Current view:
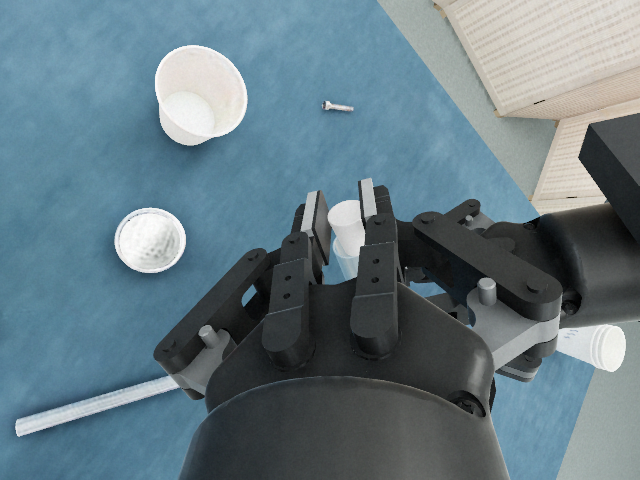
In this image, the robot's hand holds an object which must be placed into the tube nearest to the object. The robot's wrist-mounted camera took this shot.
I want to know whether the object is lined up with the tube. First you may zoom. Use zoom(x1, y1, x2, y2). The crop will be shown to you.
zoom(300, 190, 410, 300)
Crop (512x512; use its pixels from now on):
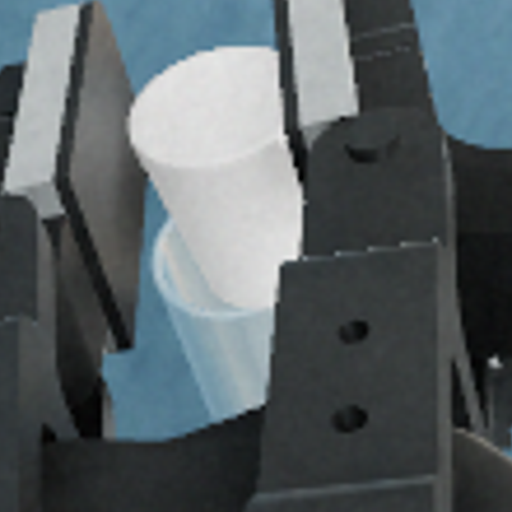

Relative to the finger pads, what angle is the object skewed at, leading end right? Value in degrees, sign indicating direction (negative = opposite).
0

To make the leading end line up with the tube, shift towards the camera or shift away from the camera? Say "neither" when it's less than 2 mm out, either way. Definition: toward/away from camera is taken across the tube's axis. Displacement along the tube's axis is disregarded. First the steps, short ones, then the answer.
Leading end at (269, 267), tube at (231, 247)
Gap along the axis ≈ 4.0 mm
Pushed straight in, it lands at (276, 286)
Its miss has a component of 51.2 px towards the camera
Scale that way ≈ 6.33 px/mm
Offset = 51.2 / 6.33 = 8.1 mm
Final answer: away

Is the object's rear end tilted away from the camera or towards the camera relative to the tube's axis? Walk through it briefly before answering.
If it were straight, the object would be seen about 38° from end-on
It's seen about 47° from end-on
Its rear end leans 47 - 38 = 9° away from the camera, so its leading end points towards the camera
Final answer: away
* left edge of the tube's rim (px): (161, 270)
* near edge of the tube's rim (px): (250, 303)
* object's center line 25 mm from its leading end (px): (218, 110)
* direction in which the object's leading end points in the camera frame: [0.29, 0.71, 0.64]
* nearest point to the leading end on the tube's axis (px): (225, 227)
